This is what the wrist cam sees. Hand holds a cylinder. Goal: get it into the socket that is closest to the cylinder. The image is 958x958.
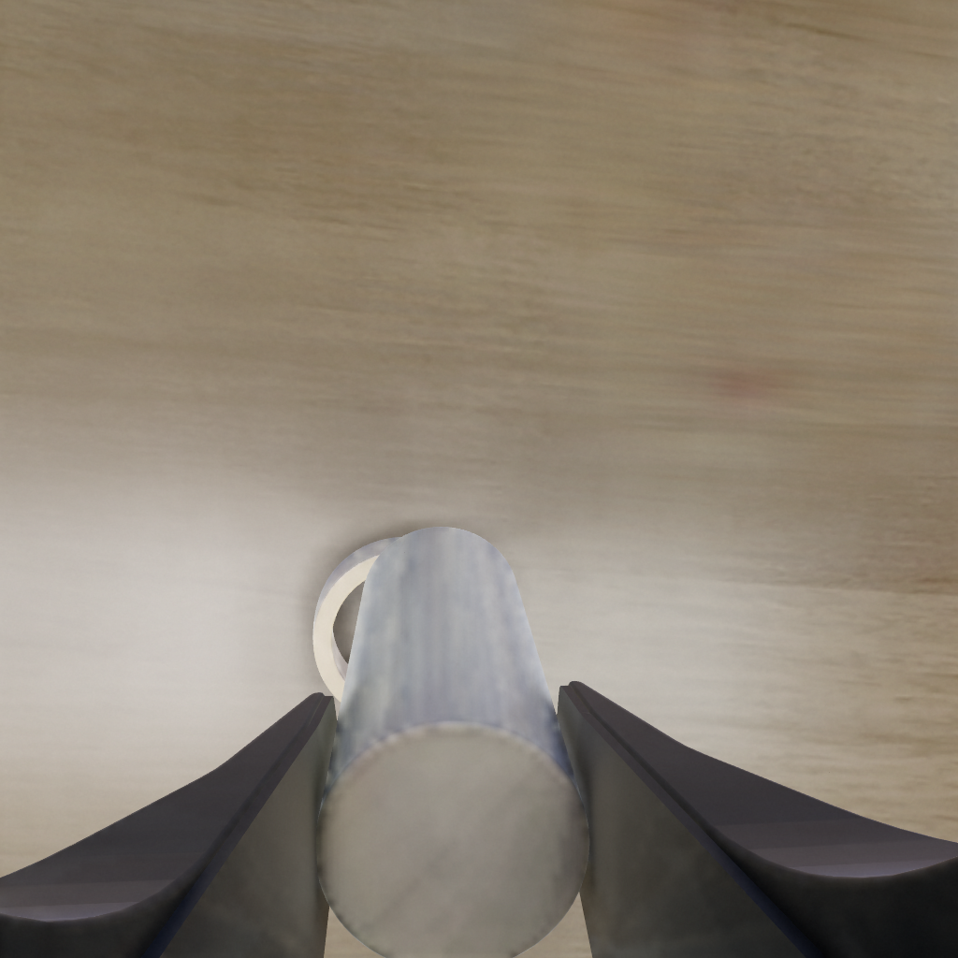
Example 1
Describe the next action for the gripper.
Tilt the cylinder's tail end 4.3° right, pivoting on its leading end. Shift the cylinder 8.8 mm left and 16.8 mm to the far side. Then slide it straight in.
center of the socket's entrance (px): [405, 639]
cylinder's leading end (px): [440, 601]
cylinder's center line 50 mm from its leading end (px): [447, 707]
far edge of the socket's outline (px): [422, 707]
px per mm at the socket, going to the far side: 4.3
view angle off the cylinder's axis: 17.5°
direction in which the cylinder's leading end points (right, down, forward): [-0.05, -0.19, 0.98]
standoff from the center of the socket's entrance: 35.8 mm
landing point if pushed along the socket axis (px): [426, 558]
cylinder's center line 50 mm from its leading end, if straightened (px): [471, 695]
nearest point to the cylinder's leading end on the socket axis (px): [415, 696]
